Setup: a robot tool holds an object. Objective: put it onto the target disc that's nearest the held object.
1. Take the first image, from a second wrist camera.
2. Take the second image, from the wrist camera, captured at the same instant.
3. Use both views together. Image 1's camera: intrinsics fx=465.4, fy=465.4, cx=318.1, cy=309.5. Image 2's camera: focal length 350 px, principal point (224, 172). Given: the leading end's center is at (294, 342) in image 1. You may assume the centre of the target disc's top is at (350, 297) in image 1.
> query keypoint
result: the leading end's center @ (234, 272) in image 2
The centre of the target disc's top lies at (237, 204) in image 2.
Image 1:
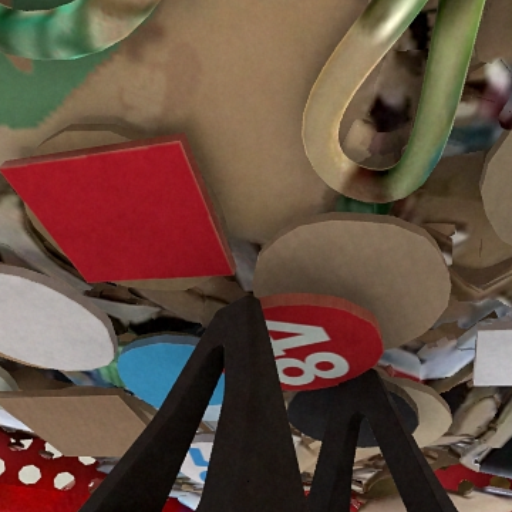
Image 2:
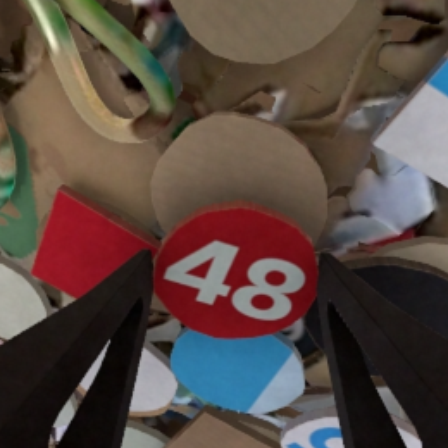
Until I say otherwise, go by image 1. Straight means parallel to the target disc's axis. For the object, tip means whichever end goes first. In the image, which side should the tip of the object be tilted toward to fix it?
Right

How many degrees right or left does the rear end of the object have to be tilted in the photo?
7° left.

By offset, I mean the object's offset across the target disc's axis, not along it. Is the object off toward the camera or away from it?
away

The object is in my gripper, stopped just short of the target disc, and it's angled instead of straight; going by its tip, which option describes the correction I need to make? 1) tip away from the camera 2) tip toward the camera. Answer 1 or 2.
1

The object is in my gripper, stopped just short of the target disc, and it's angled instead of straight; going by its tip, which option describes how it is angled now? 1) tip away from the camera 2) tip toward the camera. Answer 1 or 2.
2

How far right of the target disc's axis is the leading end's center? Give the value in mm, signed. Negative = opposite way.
-16

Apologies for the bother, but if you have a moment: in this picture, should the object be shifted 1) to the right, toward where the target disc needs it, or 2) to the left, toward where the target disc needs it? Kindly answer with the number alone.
1

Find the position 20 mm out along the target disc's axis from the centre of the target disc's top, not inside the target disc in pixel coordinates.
(347, 350)

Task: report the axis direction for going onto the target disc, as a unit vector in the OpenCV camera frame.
[0.09, -0.75, 0.65]

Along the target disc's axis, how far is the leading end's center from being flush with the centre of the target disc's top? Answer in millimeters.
8 mm

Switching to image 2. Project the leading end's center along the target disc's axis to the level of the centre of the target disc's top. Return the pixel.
(238, 257)

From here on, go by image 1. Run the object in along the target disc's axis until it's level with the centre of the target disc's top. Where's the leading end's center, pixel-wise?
(297, 323)

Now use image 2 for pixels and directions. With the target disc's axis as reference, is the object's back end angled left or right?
right

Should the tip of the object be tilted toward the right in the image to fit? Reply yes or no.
yes

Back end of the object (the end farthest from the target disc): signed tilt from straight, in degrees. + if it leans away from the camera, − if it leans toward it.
-2°

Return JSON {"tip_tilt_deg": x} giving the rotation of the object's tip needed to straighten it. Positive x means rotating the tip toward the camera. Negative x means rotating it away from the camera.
{"tip_tilt_deg": 2}
